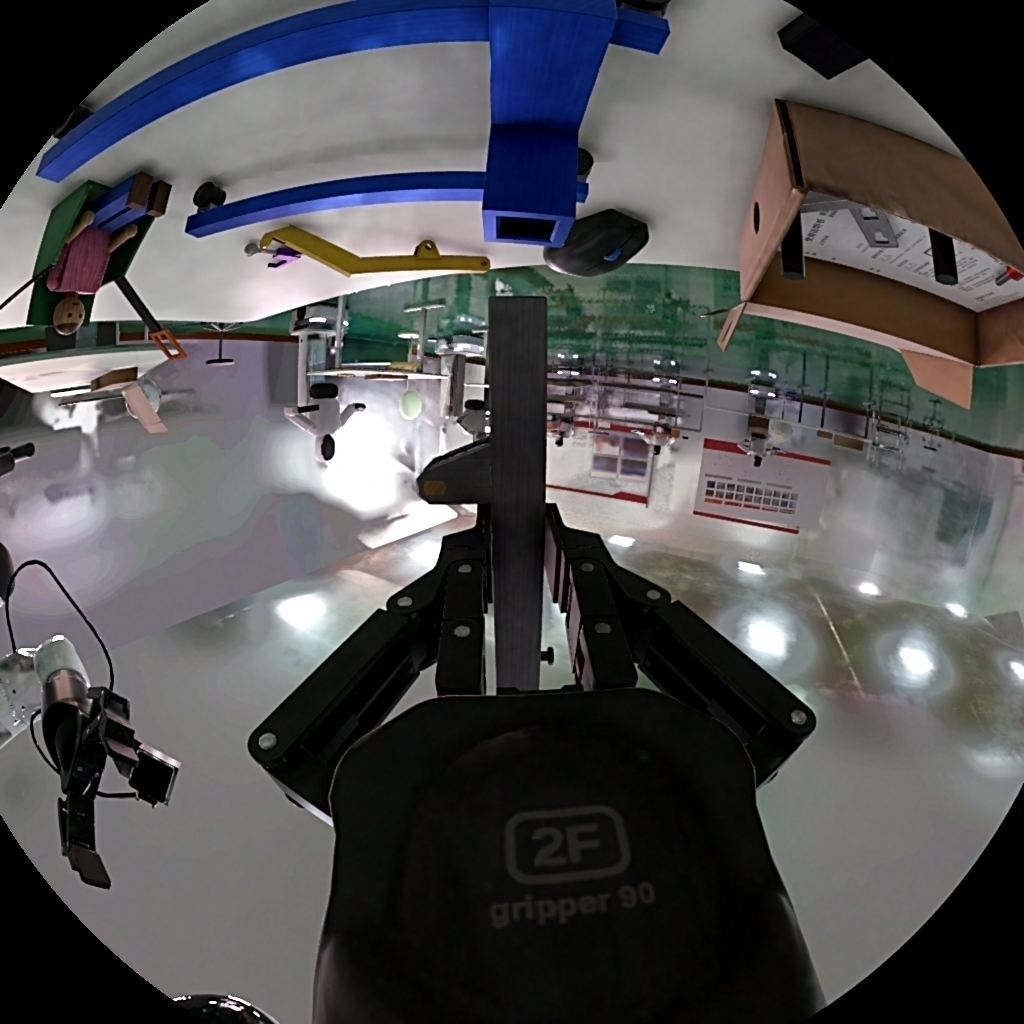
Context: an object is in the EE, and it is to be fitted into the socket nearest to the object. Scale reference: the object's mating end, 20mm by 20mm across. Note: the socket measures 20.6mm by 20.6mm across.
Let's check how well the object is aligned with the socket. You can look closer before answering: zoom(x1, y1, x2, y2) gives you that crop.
zoom(320, 150, 680, 510)
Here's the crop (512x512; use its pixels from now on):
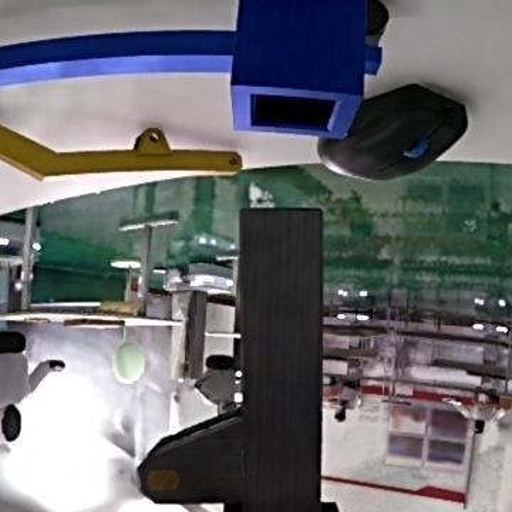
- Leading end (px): (279, 214)
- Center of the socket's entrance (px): (293, 113)
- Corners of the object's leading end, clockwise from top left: (239, 206), (323, 207), (314, 221), (240, 220)
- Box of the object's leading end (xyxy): [239, 206, 323, 221]
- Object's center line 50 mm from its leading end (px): (280, 405)
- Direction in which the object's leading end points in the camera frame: [0.00, -0.95, -0.33]
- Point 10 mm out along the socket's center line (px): (290, 146)
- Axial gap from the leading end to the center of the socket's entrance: 30.0 mm
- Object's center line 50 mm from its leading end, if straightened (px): (266, 405)
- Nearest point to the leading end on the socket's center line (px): (286, 216)
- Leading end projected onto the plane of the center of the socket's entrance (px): (286, 110)
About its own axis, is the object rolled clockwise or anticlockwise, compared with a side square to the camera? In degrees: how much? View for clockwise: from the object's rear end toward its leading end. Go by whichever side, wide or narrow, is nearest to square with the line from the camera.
Clockwise, 3°
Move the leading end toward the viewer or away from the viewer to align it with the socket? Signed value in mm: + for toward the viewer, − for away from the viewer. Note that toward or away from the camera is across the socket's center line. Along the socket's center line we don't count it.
-1.9
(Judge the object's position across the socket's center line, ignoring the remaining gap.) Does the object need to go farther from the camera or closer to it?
Farther from the camera, by 1.9 mm.
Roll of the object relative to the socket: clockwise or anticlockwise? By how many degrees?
0°
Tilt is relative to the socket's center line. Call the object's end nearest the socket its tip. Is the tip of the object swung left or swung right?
It's swung left.
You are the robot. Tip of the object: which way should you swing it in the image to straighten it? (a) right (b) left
a
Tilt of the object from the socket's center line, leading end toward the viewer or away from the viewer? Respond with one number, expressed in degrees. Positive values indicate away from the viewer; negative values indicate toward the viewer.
-3
